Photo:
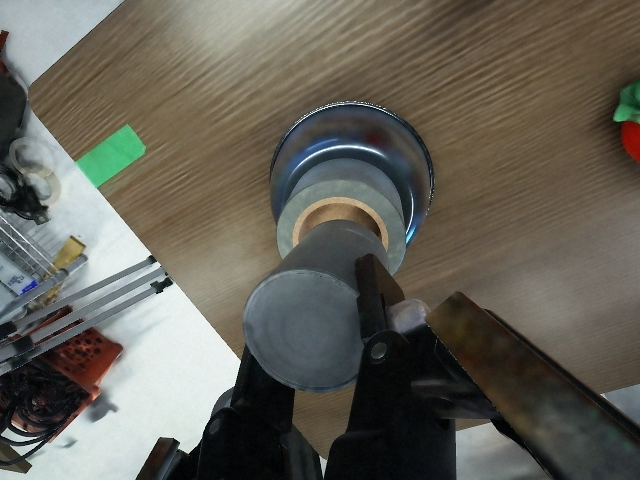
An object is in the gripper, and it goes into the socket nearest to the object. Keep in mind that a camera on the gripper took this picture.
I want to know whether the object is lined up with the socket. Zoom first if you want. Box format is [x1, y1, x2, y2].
[220, 170, 500, 450]
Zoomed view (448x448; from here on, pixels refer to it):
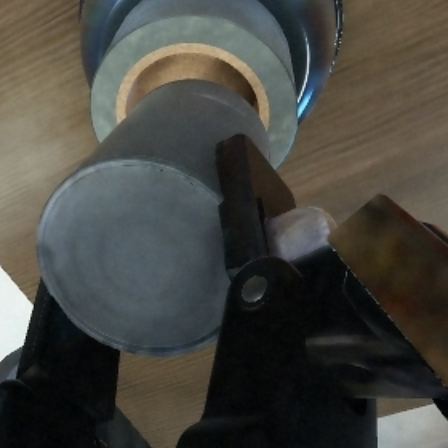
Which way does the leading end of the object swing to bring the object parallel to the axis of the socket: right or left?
Left
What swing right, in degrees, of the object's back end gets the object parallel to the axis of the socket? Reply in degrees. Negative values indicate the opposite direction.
+7
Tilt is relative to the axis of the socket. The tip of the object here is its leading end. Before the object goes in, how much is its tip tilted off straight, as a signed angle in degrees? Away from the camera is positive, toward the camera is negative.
+9°
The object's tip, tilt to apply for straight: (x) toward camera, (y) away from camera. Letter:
x
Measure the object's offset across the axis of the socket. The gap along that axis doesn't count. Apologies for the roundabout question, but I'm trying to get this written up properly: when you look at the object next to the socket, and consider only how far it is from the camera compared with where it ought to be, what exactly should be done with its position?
Move it farther from the camera
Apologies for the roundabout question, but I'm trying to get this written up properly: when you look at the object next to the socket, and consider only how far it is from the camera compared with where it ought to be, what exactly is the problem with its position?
It's too close to the camera
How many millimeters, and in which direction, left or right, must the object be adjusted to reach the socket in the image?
3 mm, left
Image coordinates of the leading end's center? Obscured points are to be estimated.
[194, 150]
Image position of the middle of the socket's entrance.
[191, 115]
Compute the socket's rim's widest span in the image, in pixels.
134 px
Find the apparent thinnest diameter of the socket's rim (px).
119 px
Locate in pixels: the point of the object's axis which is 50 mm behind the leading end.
[155, 230]
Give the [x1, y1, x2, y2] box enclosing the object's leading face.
[123, 78, 270, 218]
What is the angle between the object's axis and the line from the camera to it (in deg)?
22°
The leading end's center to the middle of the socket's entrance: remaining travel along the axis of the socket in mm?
28 mm
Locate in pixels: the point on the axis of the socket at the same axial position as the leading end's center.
[183, 159]
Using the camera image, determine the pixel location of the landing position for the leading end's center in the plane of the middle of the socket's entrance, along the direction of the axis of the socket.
[201, 107]
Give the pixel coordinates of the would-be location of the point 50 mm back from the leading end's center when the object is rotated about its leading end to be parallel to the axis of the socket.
[177, 266]
